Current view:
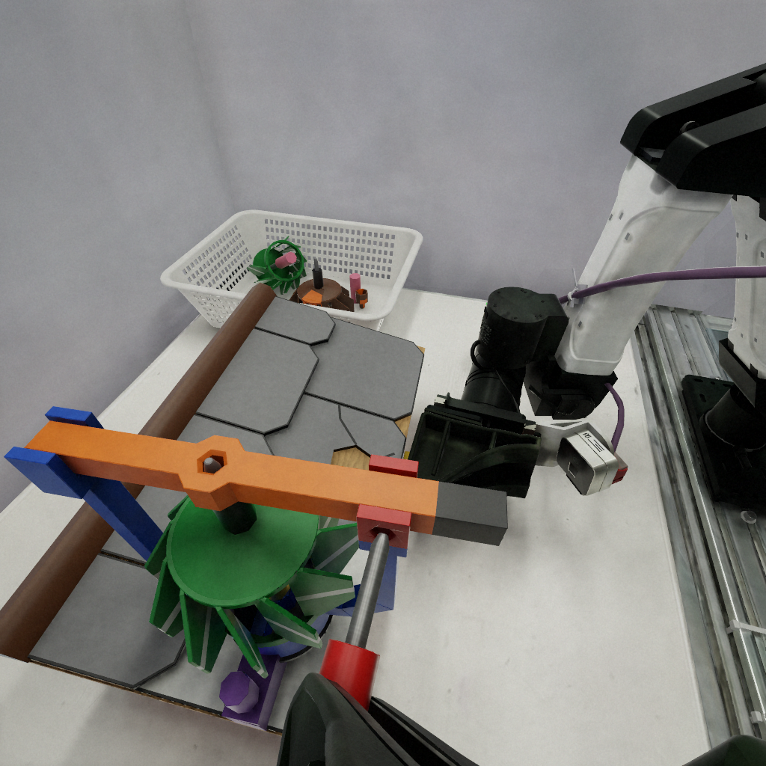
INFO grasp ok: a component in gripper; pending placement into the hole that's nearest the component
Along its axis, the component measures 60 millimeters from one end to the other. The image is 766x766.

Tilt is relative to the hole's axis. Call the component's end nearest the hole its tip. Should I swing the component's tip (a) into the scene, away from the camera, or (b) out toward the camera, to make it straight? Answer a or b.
a
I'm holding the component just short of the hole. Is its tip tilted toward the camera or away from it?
Toward the camera.
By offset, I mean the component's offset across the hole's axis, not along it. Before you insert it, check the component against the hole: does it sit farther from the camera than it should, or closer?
Closer
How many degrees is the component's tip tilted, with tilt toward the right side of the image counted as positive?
4°
